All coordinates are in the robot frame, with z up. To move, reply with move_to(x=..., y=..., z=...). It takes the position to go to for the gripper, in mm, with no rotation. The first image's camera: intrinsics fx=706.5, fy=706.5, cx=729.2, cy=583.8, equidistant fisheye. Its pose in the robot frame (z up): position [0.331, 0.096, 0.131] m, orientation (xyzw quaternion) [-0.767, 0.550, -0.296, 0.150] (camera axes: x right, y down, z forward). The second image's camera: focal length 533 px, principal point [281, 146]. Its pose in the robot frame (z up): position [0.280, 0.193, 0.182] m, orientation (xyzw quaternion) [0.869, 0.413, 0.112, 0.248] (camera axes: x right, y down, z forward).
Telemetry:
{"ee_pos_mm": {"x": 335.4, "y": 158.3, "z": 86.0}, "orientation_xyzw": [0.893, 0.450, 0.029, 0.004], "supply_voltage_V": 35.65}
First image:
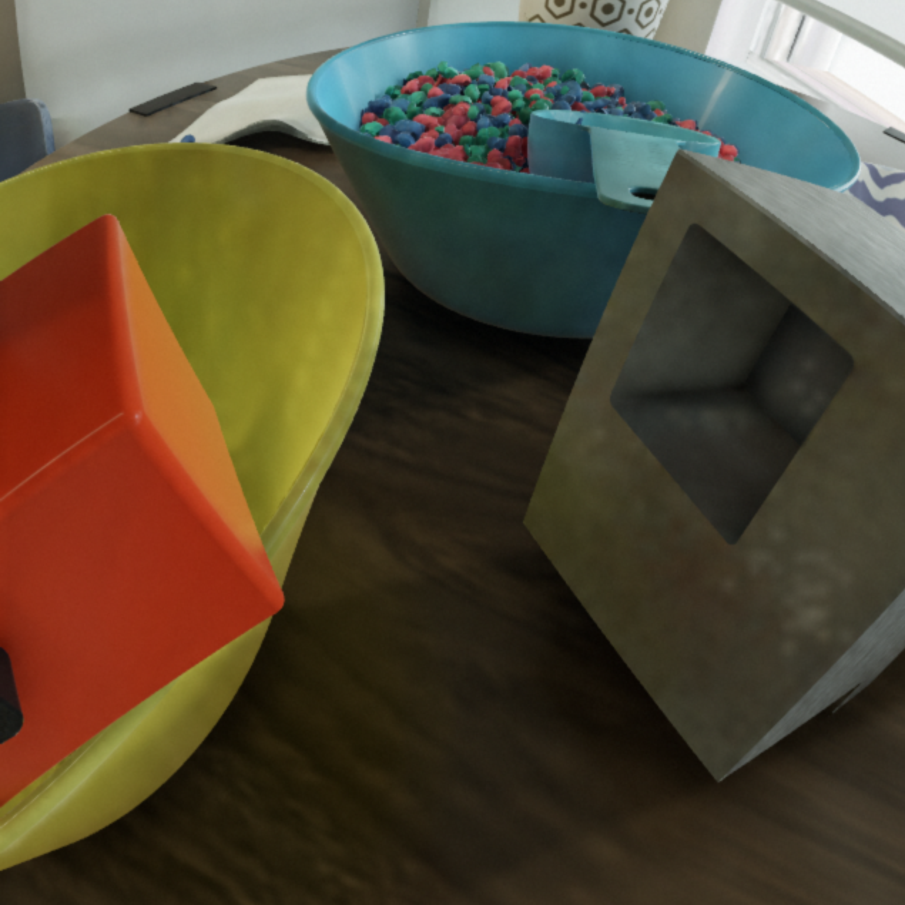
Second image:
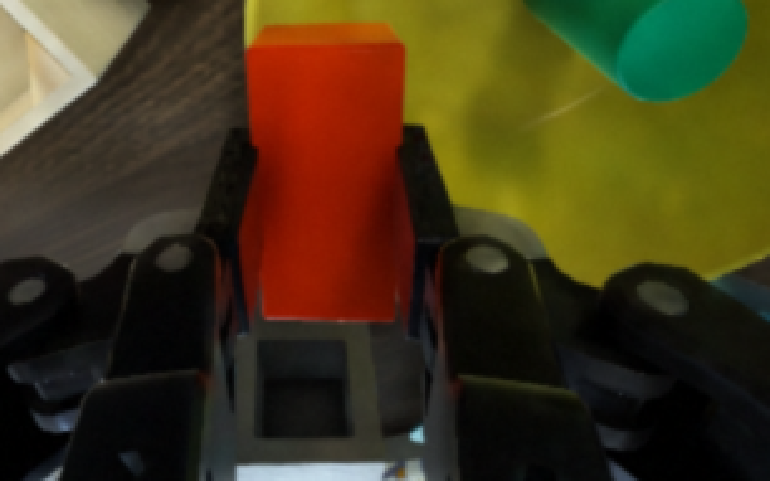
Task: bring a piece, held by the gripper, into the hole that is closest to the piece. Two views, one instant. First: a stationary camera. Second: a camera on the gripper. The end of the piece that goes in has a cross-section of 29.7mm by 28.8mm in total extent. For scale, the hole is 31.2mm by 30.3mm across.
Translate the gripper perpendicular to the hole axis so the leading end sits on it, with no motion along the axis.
move_to(x=330.8, y=152.2, z=85.8)
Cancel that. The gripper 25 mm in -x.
move_to(x=310.4, y=158.3, z=86.0)
